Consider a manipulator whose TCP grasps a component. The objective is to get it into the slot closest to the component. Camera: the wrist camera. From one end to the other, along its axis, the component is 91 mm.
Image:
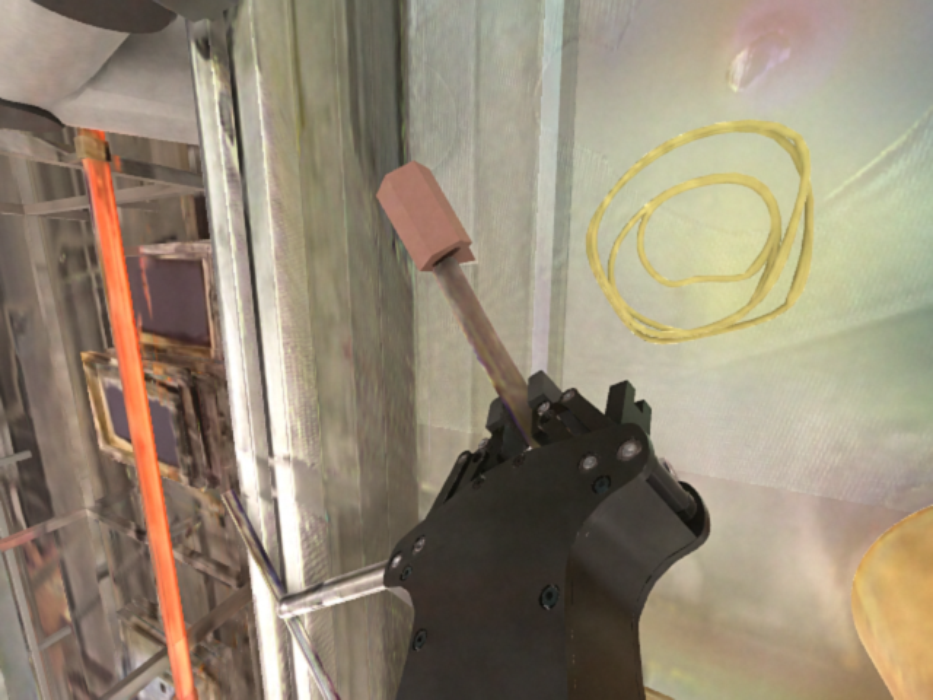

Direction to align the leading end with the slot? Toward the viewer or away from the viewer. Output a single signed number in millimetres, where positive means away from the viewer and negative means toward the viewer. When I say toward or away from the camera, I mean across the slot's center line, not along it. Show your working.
Leading end at (442, 263), slot at (446, 257)
Gap along the axis ≈ 0.6 mm
Pushed straight in, it lands at (441, 262)
Its miss has a component of 2.7 px away from the viewer
Scale that way ≈ 0.65 px/mm
Offset = 2.7 / 0.65 = 4.2 mm
Answer: -4.2
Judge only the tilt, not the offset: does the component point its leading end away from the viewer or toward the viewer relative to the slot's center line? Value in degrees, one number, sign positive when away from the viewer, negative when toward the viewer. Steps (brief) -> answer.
If it were straight, the component would be seen about 74° from end-on
It's seen about 65° from end-on
Its tail end leans 74 - 65 = 9° toward the viewer, so its leading end points away from the viewer
Answer: 9
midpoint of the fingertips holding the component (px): (528, 400)
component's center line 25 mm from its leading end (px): (469, 310)
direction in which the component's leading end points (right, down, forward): [-0.48, -0.85, 0.22]
